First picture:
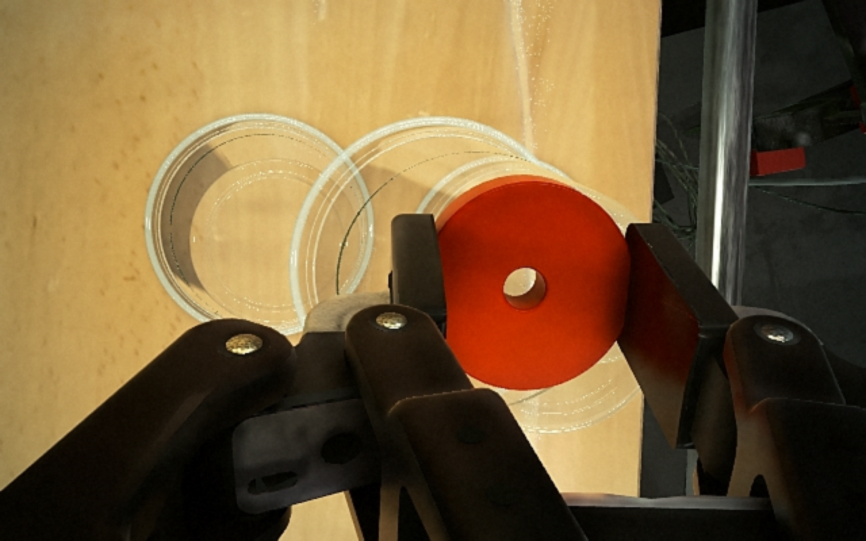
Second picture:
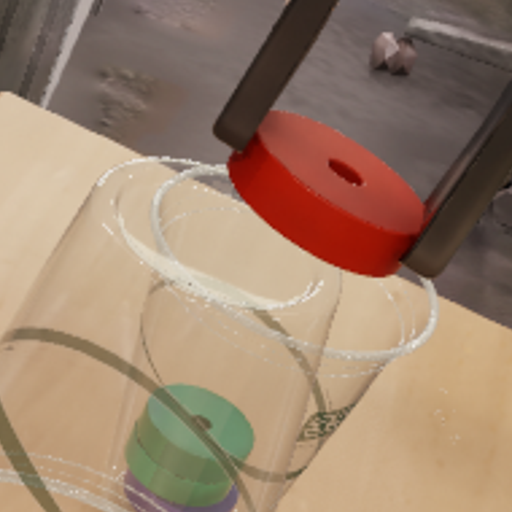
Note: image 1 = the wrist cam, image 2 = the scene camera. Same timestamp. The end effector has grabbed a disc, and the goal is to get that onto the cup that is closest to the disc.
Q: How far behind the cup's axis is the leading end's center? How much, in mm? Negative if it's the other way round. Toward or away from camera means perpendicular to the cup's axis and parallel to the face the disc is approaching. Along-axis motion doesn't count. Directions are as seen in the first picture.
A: -16
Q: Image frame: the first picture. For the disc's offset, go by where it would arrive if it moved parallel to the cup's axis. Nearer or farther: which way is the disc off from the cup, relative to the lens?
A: Nearer
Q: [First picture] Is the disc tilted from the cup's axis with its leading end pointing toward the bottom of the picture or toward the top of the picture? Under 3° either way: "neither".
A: up
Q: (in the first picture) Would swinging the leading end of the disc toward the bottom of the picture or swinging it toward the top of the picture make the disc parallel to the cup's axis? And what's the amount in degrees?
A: down, 10°
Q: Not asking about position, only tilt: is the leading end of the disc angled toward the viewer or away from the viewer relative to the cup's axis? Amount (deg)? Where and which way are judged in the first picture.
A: away, 5°
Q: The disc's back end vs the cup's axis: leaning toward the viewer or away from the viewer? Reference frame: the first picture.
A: toward
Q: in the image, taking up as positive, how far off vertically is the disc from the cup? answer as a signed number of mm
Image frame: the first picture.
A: +4 mm
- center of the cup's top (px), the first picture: x=554, y=310
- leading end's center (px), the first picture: x=519, y=275
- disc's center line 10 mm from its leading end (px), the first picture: x=528, y=289
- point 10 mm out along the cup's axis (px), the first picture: x=572, y=316
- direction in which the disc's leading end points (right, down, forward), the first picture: [-0.08, -0.22, 0.97]
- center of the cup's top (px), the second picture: x=215, y=243
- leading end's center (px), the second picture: x=312, y=214
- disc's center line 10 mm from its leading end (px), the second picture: x=342, y=171
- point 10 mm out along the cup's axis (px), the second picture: x=233, y=202
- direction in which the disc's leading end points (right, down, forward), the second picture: [-0.48, 0.78, 0.41]
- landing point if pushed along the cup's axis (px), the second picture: x=272, y=297
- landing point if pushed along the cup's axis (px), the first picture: x=488, y=266
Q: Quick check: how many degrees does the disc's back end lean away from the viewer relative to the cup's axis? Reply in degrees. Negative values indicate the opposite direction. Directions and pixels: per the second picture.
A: 8
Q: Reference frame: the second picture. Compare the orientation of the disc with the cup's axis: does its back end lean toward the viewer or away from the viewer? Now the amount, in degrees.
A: away, 8°
